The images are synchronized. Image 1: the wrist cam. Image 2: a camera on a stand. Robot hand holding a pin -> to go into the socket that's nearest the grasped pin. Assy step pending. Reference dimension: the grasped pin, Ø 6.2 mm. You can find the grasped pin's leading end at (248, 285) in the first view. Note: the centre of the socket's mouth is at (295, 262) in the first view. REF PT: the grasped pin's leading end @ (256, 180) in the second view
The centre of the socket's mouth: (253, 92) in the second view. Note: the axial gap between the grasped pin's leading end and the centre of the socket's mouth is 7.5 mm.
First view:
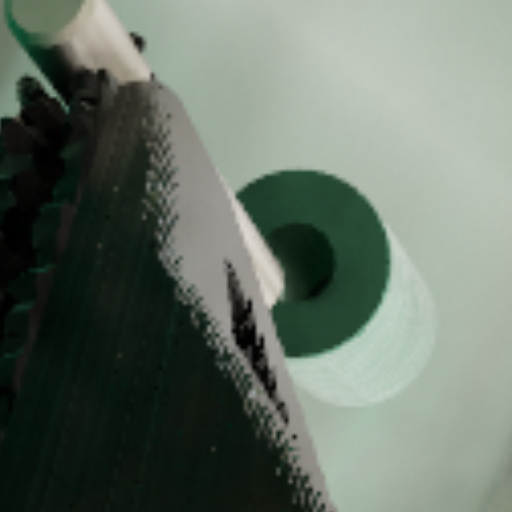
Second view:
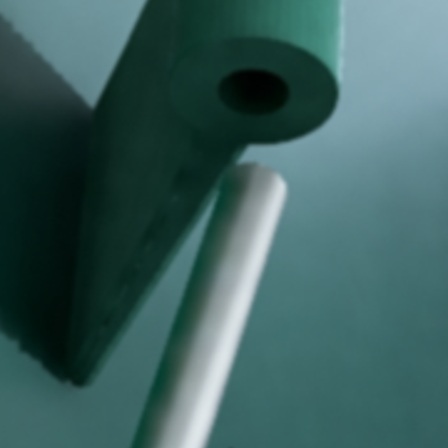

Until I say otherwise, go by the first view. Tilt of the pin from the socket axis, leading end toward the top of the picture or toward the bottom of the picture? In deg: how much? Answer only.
Down, 11 deg

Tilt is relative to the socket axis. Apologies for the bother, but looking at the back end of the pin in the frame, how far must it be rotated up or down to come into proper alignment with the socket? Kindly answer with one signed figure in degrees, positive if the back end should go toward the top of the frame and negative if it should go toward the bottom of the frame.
-11°

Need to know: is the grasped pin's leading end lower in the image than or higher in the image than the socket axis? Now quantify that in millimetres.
Lower, 2.9 mm

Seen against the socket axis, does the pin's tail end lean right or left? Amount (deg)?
Left, 4 deg
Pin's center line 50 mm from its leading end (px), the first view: (70, 31)
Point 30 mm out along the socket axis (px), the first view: (235, 200)
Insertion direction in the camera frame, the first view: [0.16, 0.24, 0.96]
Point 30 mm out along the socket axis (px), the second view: (237, 353)
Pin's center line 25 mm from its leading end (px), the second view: (188, 386)
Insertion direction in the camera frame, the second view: [0.09, -0.78, 0.63]
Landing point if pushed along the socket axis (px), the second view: (260, 119)
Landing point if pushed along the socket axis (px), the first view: (262, 297)

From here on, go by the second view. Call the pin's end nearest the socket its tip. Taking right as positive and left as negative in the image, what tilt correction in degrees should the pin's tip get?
-11°

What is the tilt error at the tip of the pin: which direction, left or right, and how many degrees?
Right, 11°
